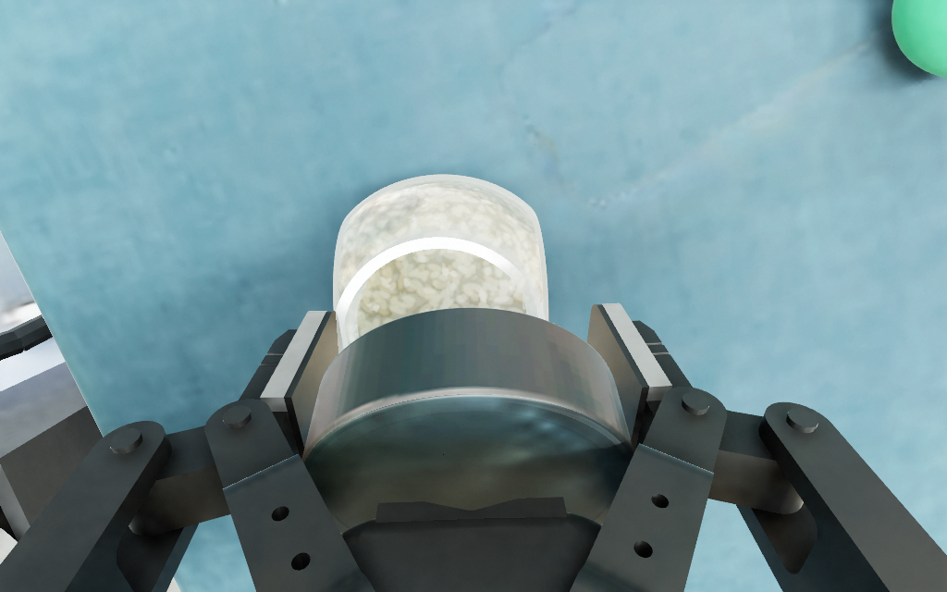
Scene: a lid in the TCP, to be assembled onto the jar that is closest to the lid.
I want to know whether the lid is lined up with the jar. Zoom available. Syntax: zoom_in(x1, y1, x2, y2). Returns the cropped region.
zoom_in(150, 22, 720, 592)
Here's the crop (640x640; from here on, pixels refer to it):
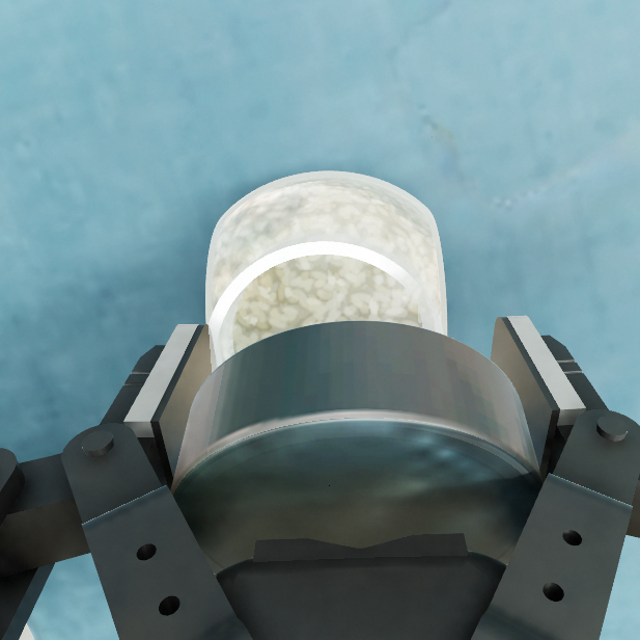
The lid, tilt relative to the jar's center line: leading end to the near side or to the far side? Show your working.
Leading end at x=357, y=438
10 mm back along its center line: x=357, y=483
If it were straight, that would be at x=358, y=463
The difference has a component of 23.3 px to the far side
At about 4.91 px/mm, that's 23.3 / 4.91 = 4.7 mm
Its back end leans asin(4.7 / 10) = 28° that way, so its leading end points to the near side
=> Near side
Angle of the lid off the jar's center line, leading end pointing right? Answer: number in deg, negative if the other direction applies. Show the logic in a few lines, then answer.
Leading end at x=357, y=438
10 mm back along its center line: x=357, y=483
If it were straight, that would be at x=358, y=463
The difference has a component of 0.6 px right
At about 5.4 px/mm, that's 0.6 / 5.4 = 0.1 mm
Its back end leans asin(0.1 / 10) = 1° that way, so its leading end points left
=> -1
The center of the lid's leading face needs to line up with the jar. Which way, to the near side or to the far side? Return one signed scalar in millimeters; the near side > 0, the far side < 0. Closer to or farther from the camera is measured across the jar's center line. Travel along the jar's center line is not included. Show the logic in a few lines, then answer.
Leading end at x=357, y=438, jar at x=325, y=363
Gap along the axis ≈ 29.4 mm
Pushed straight on, it lands at x=354, y=385
Its miss has a component of 21.5 px to the far side
Scale that way ≈ 3.79 px/mm
Offset = 21.5 / 3.79 = 5.7 mm
=> 5.7
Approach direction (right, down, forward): [-0.03, -0.23, 0.97]
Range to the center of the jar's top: 14.0 cm
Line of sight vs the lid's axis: 55°
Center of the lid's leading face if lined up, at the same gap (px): x=320, y=411
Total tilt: 28°
